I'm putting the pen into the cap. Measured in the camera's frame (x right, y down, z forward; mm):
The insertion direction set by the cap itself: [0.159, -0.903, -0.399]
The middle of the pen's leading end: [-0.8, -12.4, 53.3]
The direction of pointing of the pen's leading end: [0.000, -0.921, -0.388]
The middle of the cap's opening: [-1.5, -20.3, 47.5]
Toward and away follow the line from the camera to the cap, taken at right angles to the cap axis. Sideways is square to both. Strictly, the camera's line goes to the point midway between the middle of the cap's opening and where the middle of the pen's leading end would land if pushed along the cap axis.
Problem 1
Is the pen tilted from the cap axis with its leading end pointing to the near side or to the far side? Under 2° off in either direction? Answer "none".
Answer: none

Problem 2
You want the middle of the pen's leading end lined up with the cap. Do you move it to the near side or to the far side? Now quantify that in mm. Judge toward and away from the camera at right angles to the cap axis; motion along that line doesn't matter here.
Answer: 2 mm to the near side

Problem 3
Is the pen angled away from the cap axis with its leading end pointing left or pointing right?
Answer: Left

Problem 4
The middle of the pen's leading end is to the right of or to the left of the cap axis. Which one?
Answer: Right
